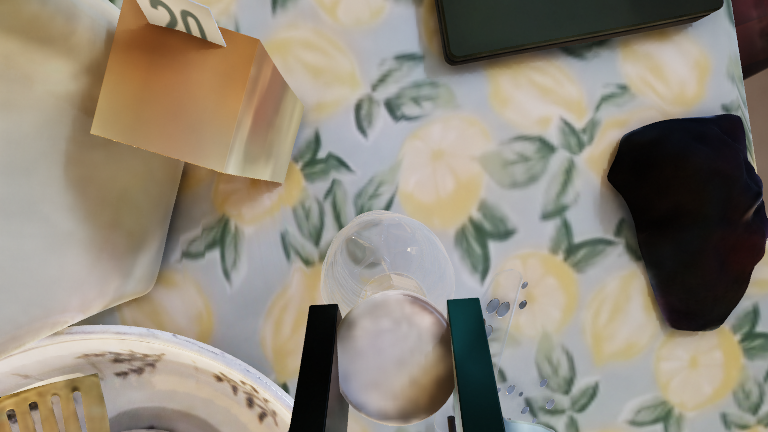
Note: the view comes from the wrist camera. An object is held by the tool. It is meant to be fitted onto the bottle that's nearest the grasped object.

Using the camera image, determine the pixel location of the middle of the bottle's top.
(396, 315)
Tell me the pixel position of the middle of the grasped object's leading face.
(398, 347)
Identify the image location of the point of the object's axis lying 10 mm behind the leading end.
(395, 355)
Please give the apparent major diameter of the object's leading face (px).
117 px
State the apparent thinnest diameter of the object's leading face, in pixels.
112 px
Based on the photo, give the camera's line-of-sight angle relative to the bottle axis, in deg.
17°
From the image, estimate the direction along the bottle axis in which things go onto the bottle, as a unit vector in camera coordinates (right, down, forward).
[-0.04, -0.04, 1.00]
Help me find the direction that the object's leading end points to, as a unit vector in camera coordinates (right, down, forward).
[0.09, 0.12, 0.99]
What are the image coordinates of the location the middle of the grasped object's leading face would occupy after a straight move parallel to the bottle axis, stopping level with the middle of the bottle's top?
(390, 313)
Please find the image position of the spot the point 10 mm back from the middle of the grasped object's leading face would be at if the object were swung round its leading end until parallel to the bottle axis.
(401, 363)
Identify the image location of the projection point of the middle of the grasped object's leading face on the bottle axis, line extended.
(404, 348)
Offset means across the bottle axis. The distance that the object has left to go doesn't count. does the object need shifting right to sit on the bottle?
yes
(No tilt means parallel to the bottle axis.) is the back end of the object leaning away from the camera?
no
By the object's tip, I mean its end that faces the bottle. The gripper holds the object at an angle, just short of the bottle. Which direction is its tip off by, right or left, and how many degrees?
Right, 5 degrees
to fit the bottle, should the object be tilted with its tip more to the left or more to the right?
left
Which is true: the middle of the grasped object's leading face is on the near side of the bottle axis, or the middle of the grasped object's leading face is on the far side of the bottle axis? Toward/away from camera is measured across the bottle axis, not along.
near side
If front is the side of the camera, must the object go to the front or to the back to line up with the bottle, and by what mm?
To the back, 0.8 mm.
